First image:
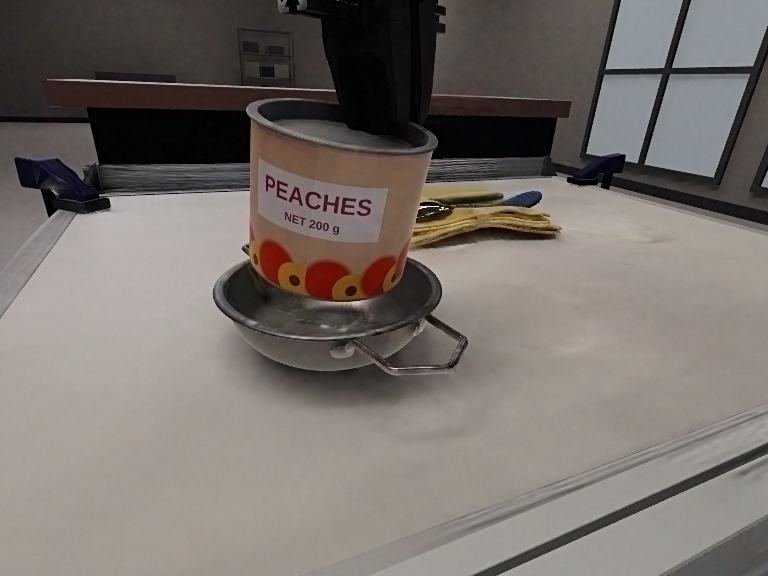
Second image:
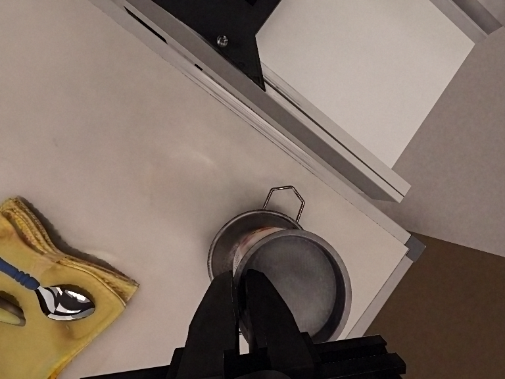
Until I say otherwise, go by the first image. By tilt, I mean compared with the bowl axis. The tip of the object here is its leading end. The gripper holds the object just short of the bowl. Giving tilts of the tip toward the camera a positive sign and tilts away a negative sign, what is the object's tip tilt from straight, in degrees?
-9°
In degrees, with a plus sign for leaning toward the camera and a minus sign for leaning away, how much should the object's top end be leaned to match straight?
-9°
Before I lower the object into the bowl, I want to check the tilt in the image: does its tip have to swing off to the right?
Yes
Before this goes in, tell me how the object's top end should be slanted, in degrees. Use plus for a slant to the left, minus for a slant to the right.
+7°
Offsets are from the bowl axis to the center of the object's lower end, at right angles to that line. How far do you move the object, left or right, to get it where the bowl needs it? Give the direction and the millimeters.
1 mm right
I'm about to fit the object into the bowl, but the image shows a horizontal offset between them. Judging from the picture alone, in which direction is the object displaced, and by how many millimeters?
Left, 1 mm.
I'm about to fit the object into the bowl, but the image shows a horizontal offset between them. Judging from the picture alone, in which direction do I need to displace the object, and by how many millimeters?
Right, 1 mm.
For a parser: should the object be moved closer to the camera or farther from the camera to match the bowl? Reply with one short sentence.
It should be moved farther from the camera.
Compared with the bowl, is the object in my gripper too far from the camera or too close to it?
It's too close to the camera.
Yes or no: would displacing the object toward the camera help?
No
